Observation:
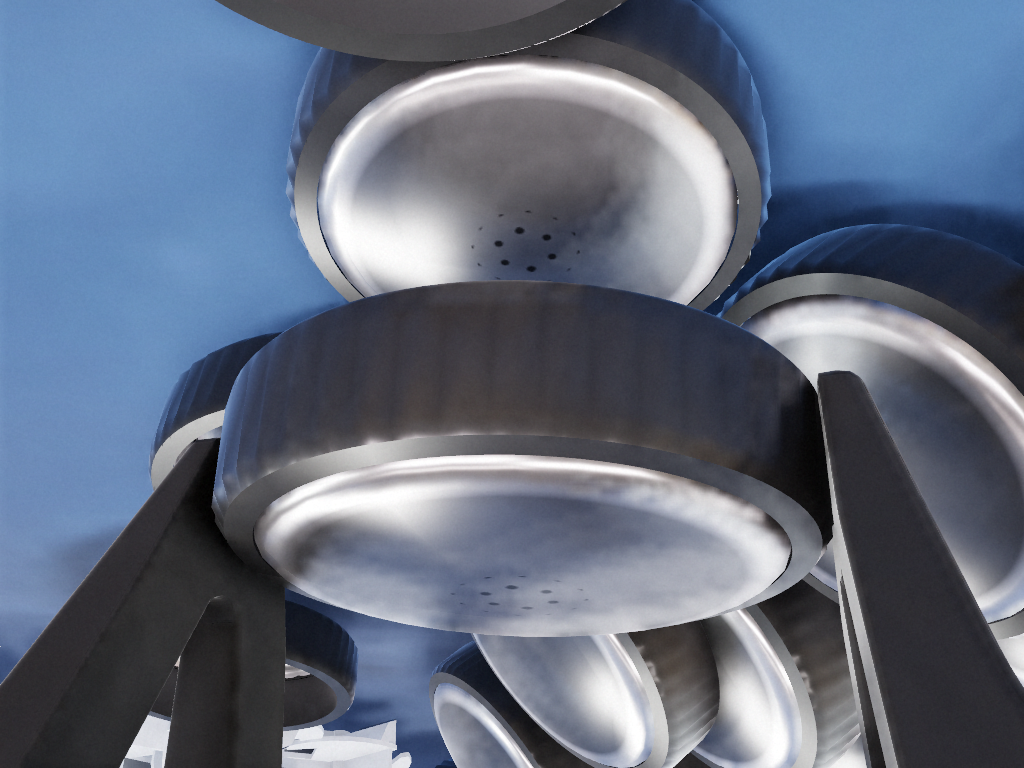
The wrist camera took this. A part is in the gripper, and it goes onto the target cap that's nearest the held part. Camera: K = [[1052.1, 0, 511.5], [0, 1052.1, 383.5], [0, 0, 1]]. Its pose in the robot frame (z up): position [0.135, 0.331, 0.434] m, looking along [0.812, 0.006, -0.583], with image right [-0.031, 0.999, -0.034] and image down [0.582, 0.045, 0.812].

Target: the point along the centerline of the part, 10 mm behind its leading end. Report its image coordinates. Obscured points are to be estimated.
[521, 532]
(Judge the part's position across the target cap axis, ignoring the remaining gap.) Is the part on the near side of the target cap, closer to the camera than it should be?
Yes
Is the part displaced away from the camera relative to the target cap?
No
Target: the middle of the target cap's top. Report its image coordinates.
[525, 250]
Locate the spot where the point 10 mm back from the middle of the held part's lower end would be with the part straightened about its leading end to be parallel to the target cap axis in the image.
[522, 526]
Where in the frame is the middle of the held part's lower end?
[524, 436]
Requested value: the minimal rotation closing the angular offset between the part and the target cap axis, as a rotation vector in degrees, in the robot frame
[0, -8, 0]
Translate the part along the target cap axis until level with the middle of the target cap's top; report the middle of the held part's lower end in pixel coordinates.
[531, 235]
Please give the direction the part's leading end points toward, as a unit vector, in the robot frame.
[-0.14, 0.00, -0.99]
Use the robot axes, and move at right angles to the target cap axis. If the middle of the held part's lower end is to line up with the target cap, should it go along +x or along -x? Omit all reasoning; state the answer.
+x
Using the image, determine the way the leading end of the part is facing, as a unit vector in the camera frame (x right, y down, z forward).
[0.03, -0.88, 0.47]
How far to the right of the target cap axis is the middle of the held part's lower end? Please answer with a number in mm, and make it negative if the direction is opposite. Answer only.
0.5
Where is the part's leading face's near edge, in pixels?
[531, 275]
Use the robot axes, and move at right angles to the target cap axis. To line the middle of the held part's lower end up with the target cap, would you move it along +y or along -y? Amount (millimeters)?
0.5 mm -y
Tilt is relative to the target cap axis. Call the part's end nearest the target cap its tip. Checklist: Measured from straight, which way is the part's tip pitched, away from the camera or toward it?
The tip is pitched 8° toward the camera.
